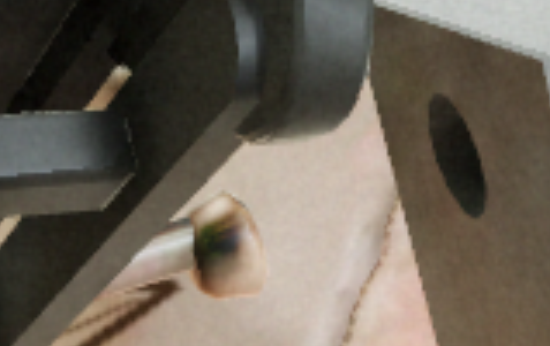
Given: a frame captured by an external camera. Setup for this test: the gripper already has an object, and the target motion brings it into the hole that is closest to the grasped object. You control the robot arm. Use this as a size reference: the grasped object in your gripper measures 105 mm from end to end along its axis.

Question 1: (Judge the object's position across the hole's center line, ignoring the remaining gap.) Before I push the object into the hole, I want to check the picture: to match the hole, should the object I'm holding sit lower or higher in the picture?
higher

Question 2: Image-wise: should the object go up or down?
Up

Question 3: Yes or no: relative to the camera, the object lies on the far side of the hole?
Yes
